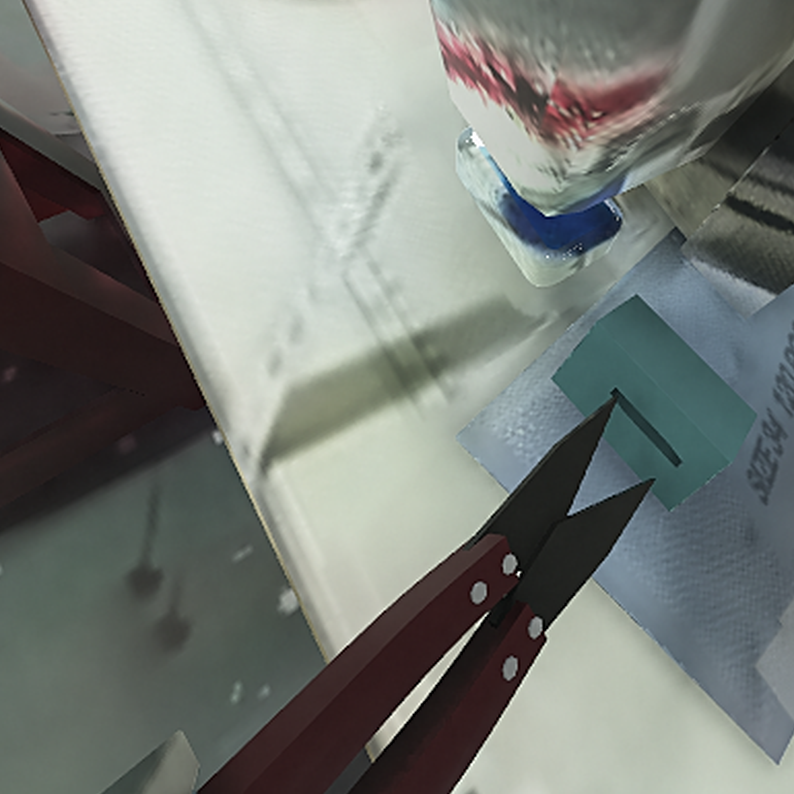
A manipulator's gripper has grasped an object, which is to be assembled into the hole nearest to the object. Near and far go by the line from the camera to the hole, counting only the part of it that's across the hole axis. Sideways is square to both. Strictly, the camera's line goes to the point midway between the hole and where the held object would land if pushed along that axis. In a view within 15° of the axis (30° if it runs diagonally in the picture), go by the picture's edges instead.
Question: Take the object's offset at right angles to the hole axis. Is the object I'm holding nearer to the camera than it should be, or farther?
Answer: It's nearer than it should be.
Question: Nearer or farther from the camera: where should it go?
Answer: farther
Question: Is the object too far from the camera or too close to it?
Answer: Too close to the camera, by 6.9 mm.
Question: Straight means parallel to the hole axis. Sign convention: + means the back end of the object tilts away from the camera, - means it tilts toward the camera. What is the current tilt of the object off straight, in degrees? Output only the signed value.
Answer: +5
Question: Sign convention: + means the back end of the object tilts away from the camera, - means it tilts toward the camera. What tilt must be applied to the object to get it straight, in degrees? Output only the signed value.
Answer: -5
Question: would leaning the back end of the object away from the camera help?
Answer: no
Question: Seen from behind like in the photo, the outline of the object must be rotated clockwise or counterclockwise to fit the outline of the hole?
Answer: counterclockwise
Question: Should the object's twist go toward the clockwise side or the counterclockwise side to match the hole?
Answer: counterclockwise
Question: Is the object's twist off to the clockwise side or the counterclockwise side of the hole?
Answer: clockwise
